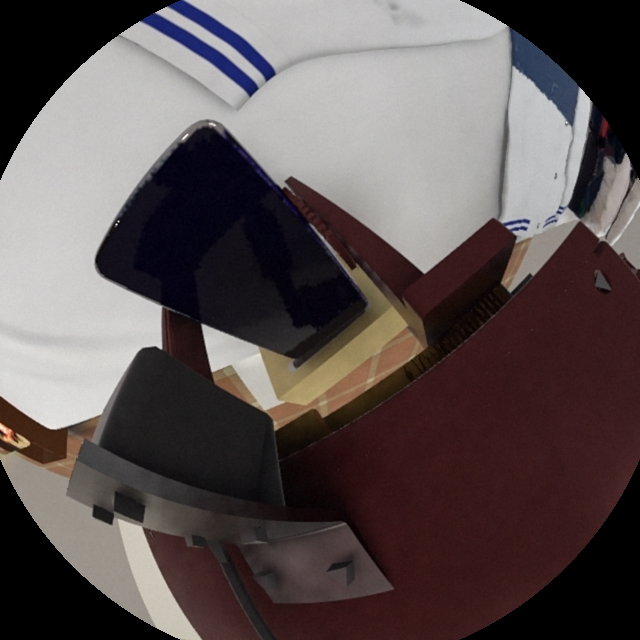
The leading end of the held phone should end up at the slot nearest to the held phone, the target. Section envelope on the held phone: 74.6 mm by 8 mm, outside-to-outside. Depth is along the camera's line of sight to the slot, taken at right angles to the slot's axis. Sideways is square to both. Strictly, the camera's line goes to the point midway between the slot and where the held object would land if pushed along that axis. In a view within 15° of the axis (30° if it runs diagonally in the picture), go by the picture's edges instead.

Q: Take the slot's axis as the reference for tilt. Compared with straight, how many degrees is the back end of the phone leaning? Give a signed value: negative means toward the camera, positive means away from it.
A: -6°
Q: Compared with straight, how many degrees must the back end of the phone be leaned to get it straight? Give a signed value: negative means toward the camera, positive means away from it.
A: +6°
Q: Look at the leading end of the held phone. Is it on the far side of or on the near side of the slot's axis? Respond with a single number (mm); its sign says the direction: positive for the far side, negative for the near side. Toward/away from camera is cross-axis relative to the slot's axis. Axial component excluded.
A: -1.8
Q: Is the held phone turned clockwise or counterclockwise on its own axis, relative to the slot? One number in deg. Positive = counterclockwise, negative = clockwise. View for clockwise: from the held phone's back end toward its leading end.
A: -2
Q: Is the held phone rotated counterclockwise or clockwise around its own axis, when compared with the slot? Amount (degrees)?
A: clockwise, 2°
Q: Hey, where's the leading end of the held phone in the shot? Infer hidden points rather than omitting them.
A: (331, 331)
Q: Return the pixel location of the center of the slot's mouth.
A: (327, 337)
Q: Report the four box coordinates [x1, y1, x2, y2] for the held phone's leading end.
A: [299, 305, 365, 355]
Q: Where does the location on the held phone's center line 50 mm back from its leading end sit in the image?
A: (296, 307)
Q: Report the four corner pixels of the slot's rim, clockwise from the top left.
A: (291, 361), (361, 303), (367, 310), (295, 370)
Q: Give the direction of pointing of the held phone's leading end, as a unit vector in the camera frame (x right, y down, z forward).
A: [0.46, 0.33, 0.83]
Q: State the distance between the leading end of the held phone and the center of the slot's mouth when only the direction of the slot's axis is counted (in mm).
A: 2.9 mm
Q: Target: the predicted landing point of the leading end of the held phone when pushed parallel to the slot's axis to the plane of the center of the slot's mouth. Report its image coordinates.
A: (333, 332)
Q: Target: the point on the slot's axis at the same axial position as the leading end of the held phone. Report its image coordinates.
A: (325, 336)
